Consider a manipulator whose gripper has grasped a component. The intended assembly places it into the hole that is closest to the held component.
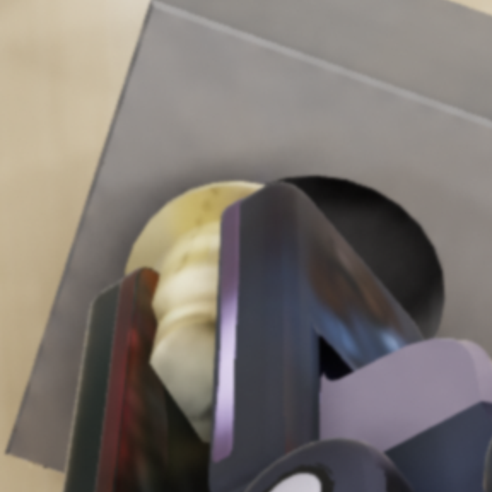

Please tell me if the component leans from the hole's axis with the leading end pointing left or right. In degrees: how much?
right, 4 degrees

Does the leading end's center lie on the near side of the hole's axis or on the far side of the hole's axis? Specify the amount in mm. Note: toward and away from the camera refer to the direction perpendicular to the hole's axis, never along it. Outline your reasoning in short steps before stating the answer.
Leading end at (239, 293), hole at (316, 293)
Gap along the axis ≈ 3.3 mm
Pushed straight in, it lands at (243, 277)
Its miss has a component of 0.8 px to the near side
Scale that way ≈ 9.6 px/mm
Offset = 0.8 / 9.6 = 0.1 mm
So: near side, 0.1 mm

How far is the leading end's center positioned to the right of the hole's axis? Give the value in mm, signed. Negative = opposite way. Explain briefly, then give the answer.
Leading end at (239, 293), hole at (316, 293)
Gap along the axis ≈ 3.3 mm
Pushed straight in, it lands at (243, 277)
Its miss has a component of 74.4 px left
Scale that way ≈ 10.79 px/mm
Offset = 74.4 / 10.79 = 6.9 mm
So: -6.9

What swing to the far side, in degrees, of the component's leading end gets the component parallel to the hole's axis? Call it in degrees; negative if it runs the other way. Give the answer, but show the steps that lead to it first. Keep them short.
If it were straight, the component would be seen about 28° from end-on
It's seen about 20° from end-on
Its tail end leans 28 - 20 = 8° to the near side, so its leading end points to the far side
So: -8

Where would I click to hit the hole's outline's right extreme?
(441, 319)

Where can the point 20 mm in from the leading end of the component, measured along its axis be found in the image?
(198, 371)

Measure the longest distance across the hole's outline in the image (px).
256 px

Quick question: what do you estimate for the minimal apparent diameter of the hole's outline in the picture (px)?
225 px

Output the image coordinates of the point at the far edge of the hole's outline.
(292, 400)

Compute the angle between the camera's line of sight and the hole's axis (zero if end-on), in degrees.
27 degrees
